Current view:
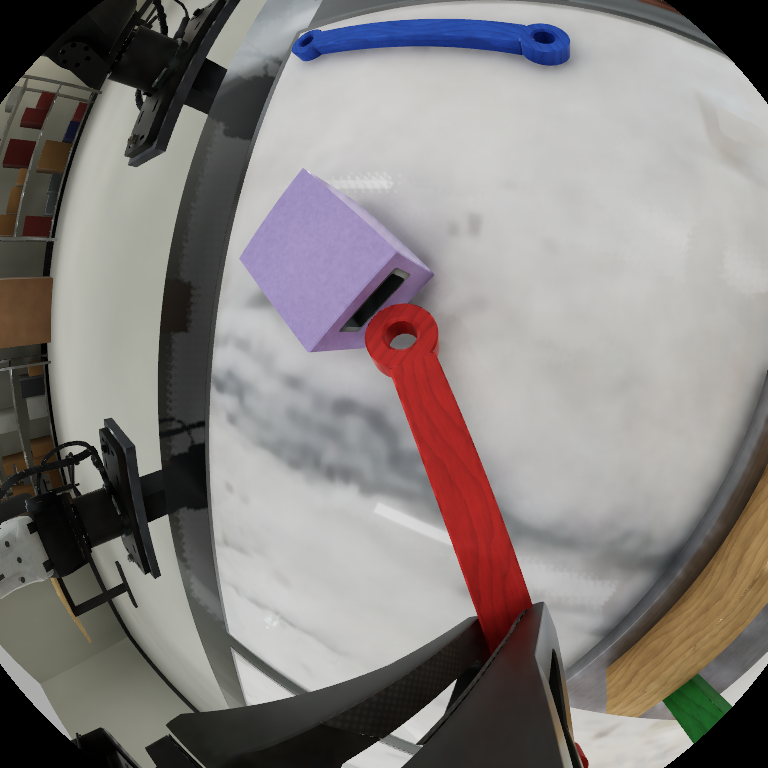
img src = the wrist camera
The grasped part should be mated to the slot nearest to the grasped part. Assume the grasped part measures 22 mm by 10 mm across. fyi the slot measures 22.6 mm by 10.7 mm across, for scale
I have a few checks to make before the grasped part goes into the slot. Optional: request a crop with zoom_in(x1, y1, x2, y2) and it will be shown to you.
zoom_in(220, 190, 580, 550)
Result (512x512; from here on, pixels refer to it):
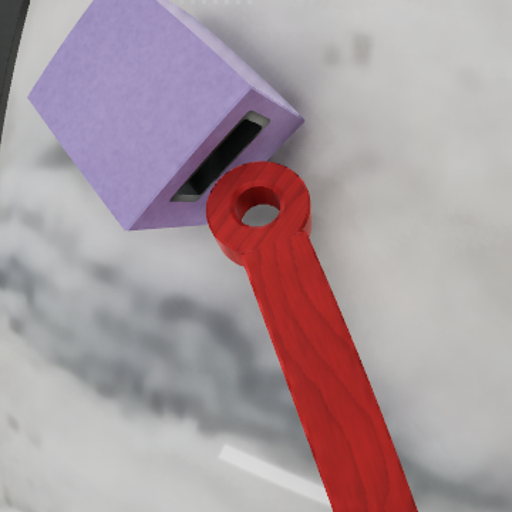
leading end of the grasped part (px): (243, 175)
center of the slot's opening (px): (220, 159)
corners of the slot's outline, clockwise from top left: (244, 118), (263, 126), (200, 195), (176, 194)
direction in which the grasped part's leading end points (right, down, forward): [-0.31, -0.87, 0.38]
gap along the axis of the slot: 5 mm
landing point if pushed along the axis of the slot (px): (229, 159)
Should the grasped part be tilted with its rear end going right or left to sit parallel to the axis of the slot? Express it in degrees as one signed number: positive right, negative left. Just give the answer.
16
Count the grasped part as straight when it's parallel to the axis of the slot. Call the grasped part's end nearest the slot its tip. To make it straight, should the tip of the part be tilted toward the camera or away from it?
The tip should be tilted 16° toward the camera.
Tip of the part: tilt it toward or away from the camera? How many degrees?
Toward, 16°
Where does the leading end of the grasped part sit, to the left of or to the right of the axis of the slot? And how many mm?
right, 1 mm
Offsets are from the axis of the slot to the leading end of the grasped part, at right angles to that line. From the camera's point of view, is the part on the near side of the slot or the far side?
The far side.
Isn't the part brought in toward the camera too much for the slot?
No
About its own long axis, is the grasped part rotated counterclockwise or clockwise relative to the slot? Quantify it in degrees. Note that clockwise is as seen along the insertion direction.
clockwise, 27°
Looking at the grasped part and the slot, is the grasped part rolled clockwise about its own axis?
yes
